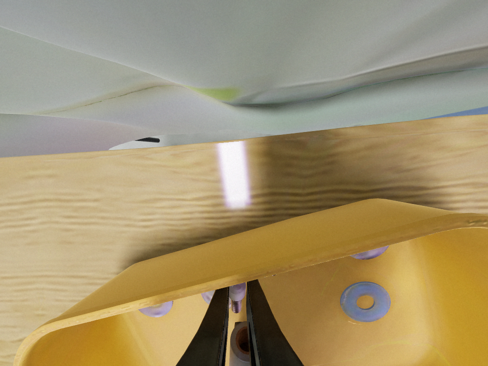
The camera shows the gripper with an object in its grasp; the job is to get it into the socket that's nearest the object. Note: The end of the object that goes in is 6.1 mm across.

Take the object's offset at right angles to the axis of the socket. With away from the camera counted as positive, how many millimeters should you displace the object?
-8.5 mm

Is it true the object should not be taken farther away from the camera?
Yes

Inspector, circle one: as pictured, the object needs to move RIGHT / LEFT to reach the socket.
Right

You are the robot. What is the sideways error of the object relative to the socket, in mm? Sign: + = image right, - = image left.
-7.6 mm

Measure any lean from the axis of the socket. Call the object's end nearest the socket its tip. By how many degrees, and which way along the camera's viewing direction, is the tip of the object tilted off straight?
8° away from the camera

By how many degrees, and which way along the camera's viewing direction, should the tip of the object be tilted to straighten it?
8° toward the camera
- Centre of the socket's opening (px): (247, 339)
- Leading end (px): (236, 307)
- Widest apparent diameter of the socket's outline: 23 px
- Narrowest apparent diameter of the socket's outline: 19 px
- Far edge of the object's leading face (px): (237, 302)
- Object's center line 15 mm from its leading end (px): (236, 293)
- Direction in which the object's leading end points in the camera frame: [-0.03, 0.87, 0.49]
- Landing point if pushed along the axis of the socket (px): (235, 321)
